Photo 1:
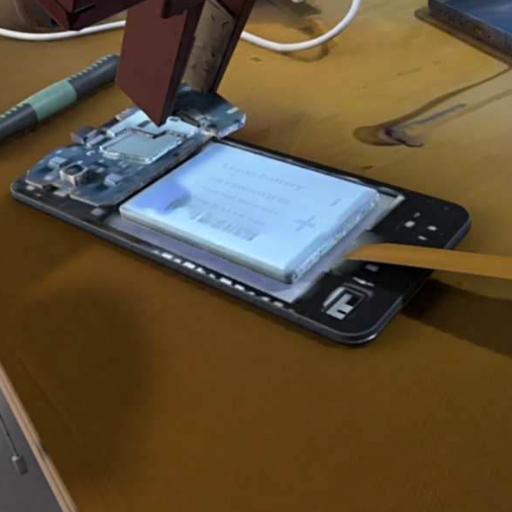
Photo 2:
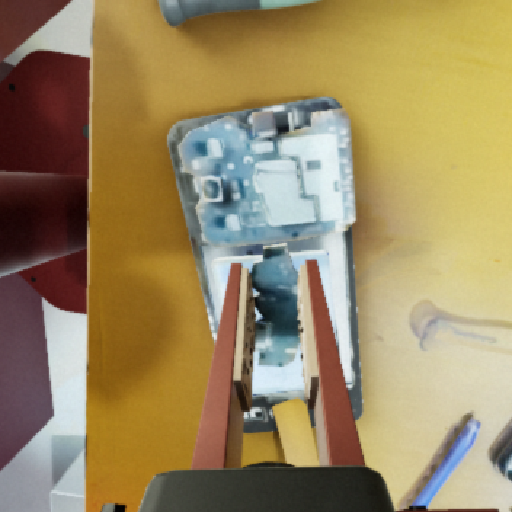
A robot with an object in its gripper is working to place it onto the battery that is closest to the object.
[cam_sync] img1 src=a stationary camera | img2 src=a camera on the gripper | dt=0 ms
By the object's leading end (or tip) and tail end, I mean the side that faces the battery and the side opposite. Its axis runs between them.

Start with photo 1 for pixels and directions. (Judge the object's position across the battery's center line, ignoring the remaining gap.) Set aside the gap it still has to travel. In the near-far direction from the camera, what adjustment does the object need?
Move it nearer the camera.
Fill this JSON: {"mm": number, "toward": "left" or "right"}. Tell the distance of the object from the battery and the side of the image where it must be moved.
{"mm": 14.8, "toward": "right"}
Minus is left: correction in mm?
14.8 mm
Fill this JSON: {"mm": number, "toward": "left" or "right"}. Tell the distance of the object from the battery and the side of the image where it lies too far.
{"mm": 14.8, "toward": "left"}
